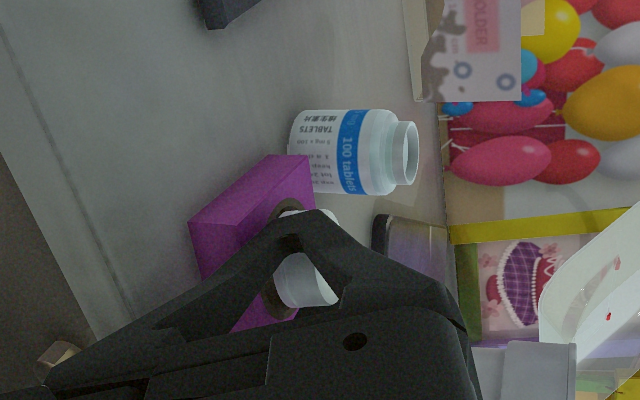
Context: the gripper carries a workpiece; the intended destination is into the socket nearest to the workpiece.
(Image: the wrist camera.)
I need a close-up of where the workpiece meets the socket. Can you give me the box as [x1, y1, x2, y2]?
[160, 170, 390, 400]
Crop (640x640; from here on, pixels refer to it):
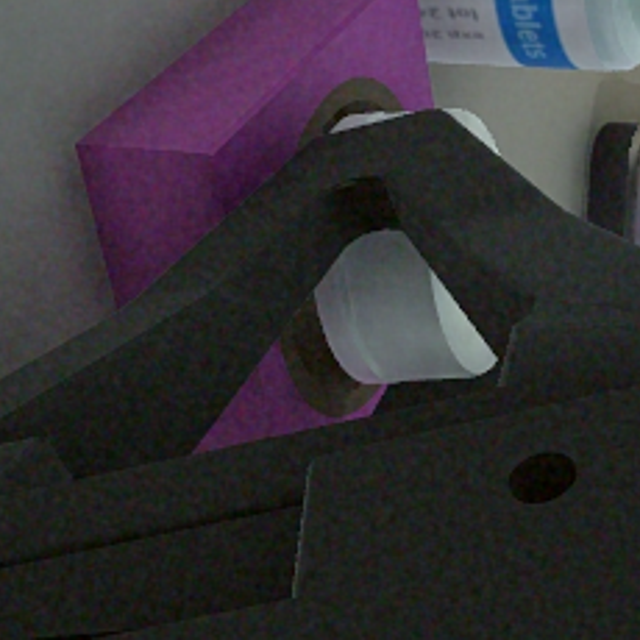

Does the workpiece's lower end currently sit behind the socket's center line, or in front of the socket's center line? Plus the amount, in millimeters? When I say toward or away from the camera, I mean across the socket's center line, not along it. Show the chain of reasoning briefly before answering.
Leading end at (366, 247), socket at (356, 245)
Gap along the axis ≈ 2.2 mm
Pushed straight in, it lands at (347, 245)
Its miss has a component of 9.0 px toward the viewer
Scale that way ≈ 4.21 px/mm
Offset = 9.0 / 4.21 = 2.1 mm
Final answer: in front, 2.1 mm

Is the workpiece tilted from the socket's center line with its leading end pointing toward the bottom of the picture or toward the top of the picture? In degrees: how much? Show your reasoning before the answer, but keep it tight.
Leading end at (366, 247)
10 mm back along its center line: (457, 242)
If it were straight, that would be at (455, 255)
The difference has a component of 13.7 px toward the top of the picture
At about 9.99 px/mm, that's 13.7 / 9.99 = 1.4 mm
Its back end leans asin(1.4 / 10) = 8° that way, so its leading end points toward the bottom of the picture
Final answer: down, 8 degrees

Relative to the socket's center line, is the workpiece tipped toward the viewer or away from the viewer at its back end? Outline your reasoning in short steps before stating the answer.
Leading end at (366, 247)
10 mm back along its center line: (457, 242)
If it were straight, that would be at (455, 255)
The difference has a component of 1.3 px away from the viewer
At about 3.77 px/mm, that's 1.3 / 3.77 = 0.3 mm
Its back end leans asin(0.3 / 10) = 2° that way, so its leading end points toward the viewer
Final answer: away

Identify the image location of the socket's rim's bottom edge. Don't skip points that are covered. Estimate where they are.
(342, 393)

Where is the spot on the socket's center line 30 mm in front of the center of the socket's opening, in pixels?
(632, 271)

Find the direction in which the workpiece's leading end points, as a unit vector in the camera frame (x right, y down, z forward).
[-0.94, 0.09, 0.34]

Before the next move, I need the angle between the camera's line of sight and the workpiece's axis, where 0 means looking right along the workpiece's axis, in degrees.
67 degrees

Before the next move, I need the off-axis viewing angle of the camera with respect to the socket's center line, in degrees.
64 degrees

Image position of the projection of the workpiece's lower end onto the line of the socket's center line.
(375, 247)

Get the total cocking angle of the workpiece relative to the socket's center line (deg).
8 degrees
